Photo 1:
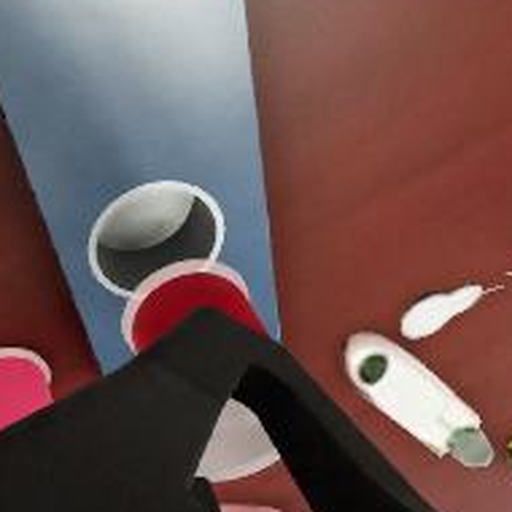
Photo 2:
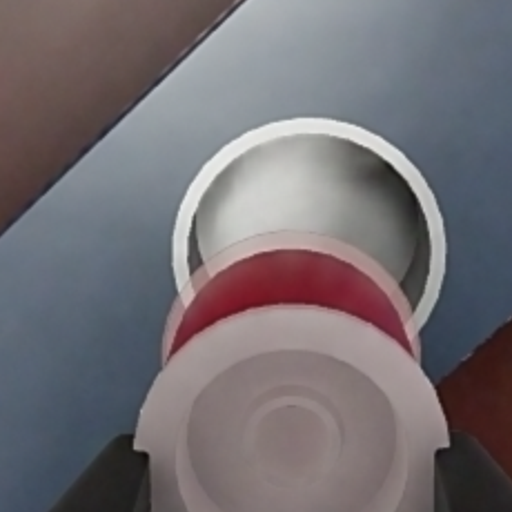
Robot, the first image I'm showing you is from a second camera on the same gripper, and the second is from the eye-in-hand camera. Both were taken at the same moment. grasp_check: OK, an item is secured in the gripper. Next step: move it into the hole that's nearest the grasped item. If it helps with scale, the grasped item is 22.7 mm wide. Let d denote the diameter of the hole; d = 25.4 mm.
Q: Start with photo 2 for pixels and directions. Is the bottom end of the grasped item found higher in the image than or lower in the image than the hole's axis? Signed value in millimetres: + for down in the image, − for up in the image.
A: +3.5
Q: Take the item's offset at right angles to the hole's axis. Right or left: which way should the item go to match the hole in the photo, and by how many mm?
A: Right, 1.9 mm
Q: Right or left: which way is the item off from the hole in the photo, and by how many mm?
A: Left, 1.9 mm
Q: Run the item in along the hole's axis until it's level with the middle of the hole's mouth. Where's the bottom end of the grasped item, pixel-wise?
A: (290, 287)
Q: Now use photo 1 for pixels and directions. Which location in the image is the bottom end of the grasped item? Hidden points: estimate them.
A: (185, 311)
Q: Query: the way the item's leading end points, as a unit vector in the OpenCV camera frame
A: [-0.27, -0.65, 0.72]
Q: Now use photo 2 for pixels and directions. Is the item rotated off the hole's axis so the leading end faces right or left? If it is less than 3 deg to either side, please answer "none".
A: none
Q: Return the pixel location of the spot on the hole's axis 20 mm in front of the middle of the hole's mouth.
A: (312, 301)
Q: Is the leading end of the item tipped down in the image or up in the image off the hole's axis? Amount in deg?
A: 0 deg
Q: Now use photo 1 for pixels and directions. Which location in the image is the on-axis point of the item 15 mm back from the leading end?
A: (212, 372)
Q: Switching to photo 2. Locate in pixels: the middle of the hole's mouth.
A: (309, 254)
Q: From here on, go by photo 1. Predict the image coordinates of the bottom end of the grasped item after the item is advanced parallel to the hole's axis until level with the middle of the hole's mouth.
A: (147, 231)
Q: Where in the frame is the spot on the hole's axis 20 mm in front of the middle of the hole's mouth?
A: (186, 306)
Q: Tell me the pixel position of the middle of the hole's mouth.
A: (157, 243)
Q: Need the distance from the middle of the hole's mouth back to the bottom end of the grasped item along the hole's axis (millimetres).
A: 25.2 mm
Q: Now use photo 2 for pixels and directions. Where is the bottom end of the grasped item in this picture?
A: (291, 354)
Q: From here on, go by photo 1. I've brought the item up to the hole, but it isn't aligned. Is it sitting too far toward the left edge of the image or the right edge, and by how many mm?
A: The left edge, 0.6 mm
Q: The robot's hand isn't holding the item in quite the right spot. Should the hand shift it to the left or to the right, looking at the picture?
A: It should shift it to the right.
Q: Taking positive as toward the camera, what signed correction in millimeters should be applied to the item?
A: -3.9 mm
